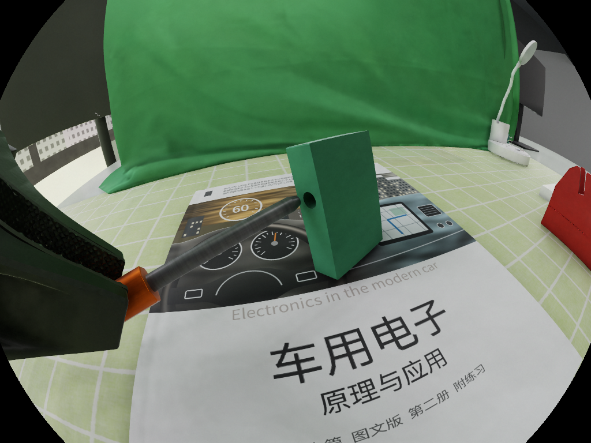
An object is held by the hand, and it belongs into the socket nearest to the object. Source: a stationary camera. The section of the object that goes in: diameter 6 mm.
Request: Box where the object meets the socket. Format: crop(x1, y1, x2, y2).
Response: crop(230, 160, 350, 280)
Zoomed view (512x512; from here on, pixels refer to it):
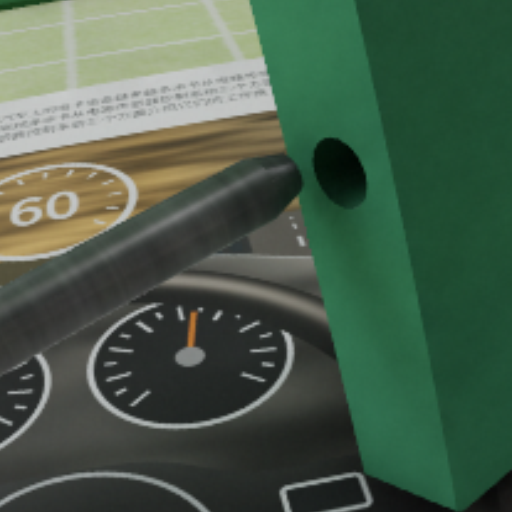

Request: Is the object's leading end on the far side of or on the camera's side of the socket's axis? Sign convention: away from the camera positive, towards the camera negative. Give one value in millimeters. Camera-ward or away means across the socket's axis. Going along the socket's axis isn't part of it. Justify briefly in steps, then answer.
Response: Leading end at (288,173), socket at (339,173)
Gap along the axis ≈ 2.5 mm
Pushed straight in, it lands at (308,164)
Its miss has a component of 23.3 px away from the camera
Scale that way ≈ 6.81 px/mm
Offset = 23.3 / 6.81 = 3.4 mm
Answer: 3.4

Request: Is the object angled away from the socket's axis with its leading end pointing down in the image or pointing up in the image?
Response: up

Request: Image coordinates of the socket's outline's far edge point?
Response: (318,183)

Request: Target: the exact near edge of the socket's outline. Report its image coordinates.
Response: (361,163)

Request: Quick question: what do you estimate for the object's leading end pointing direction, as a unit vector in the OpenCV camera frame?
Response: [0.76, -0.45, 0.47]

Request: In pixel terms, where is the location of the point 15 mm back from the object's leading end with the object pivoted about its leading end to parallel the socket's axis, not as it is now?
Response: (151,238)

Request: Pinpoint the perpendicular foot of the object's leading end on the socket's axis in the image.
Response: (318,183)
